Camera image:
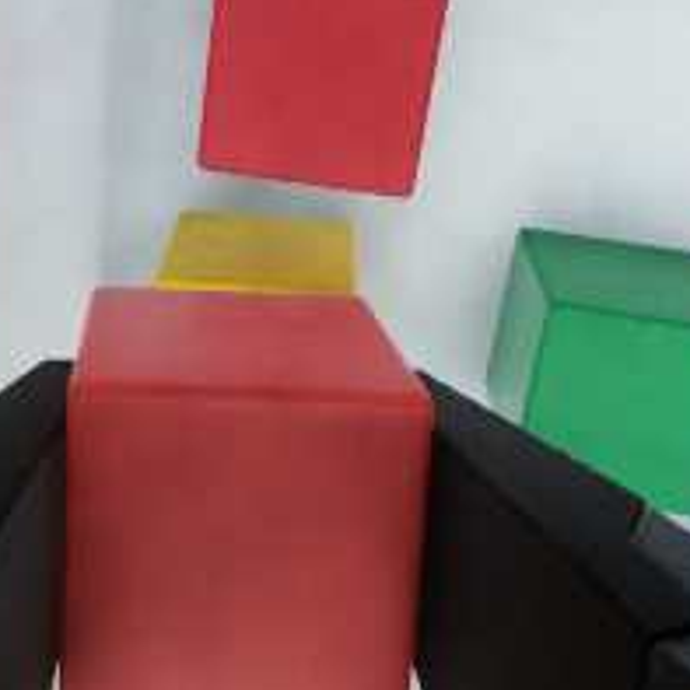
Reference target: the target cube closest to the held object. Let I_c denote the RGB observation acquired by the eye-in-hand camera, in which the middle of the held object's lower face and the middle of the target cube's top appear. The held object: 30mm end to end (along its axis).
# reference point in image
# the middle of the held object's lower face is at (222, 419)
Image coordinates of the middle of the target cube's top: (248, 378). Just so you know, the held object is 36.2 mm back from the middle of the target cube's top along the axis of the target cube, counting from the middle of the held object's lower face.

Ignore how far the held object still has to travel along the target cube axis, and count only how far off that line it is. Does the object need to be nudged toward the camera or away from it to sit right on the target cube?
Away from it

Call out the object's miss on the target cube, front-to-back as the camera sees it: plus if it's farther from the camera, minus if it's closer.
-15.5 mm

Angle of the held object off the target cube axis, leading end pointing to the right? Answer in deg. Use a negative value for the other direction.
-8

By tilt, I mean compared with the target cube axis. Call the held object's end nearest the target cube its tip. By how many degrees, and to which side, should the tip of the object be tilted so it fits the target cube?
8° to the right

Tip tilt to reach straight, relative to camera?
11° toward the camera.

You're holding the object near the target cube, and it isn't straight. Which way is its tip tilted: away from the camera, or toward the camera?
away
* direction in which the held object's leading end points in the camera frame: [-0.01, -0.15, 0.99]
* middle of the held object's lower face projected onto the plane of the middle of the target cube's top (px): (250, 282)
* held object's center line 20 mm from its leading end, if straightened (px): (198, 536)
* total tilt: 13°
